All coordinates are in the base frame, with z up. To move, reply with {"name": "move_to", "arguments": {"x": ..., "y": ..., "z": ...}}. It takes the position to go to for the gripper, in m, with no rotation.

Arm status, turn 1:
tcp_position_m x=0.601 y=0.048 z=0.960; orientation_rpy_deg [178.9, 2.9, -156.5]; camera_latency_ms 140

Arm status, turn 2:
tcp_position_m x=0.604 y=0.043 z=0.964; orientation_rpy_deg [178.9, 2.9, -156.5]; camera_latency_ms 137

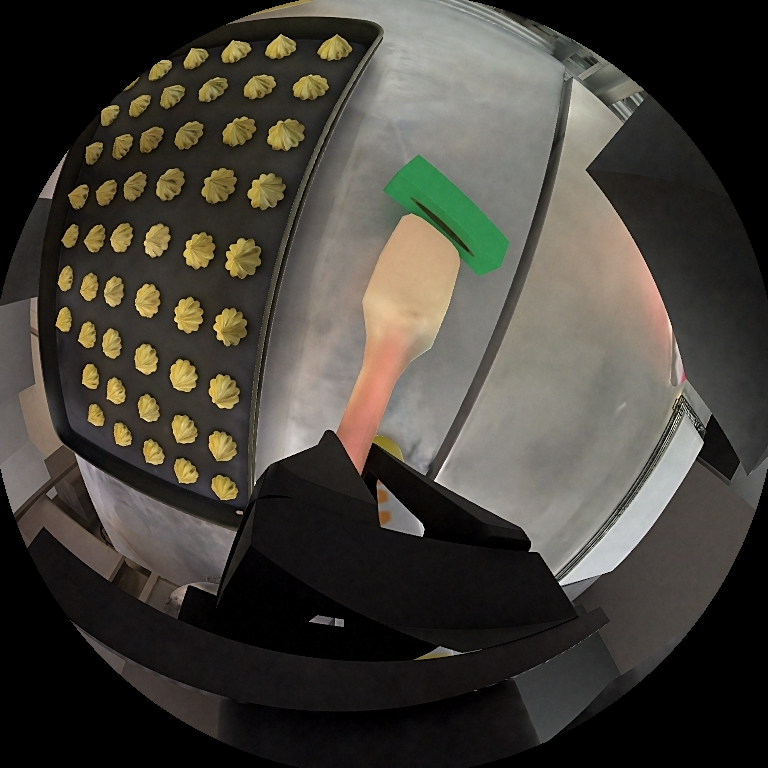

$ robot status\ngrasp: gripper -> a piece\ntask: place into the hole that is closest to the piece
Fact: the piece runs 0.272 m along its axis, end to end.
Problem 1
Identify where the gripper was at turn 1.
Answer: x=0.601 y=0.048 z=0.960
